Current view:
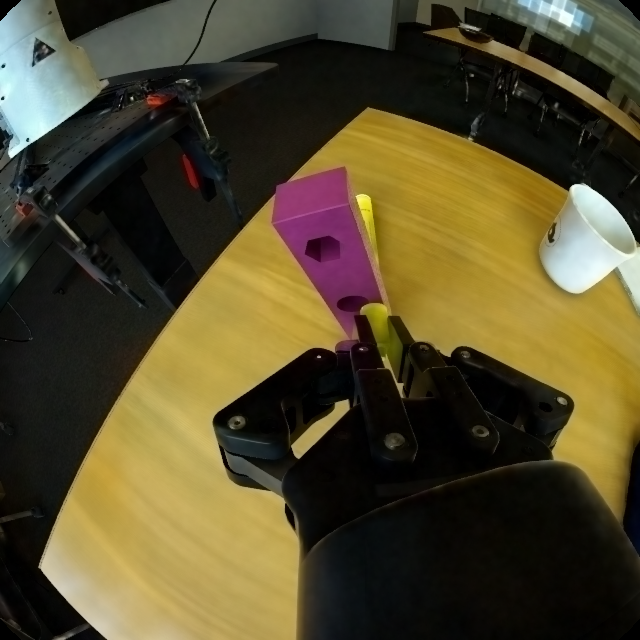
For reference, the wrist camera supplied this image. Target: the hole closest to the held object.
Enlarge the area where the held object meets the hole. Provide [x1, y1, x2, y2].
[310, 230, 440, 360]
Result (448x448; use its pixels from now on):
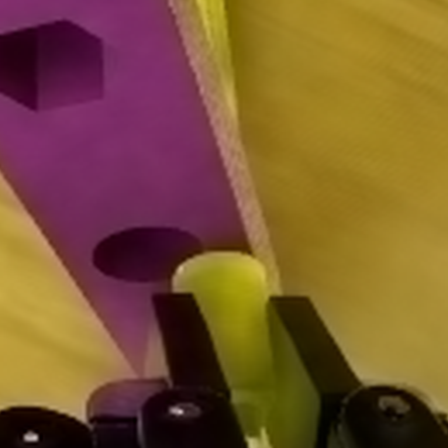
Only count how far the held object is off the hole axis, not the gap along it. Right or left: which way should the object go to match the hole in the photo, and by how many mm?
Left, 11.7 mm
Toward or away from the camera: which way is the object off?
Away from the camera
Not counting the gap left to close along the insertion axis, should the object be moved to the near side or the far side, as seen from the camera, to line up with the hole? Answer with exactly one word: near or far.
near
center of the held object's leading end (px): (218, 275)
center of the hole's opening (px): (148, 255)
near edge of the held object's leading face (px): (217, 250)
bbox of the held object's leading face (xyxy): [172, 250, 264, 298]
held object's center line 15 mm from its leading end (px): (225, 352)
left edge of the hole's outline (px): (92, 260)
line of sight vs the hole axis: 61 degrees
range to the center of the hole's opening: 17.6 cm
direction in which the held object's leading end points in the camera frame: [0.01, -0.87, 0.49]
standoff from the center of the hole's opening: 1.2 mm
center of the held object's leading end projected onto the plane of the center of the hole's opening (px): (218, 269)
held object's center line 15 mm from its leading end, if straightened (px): (225, 354)
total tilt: 3 degrees
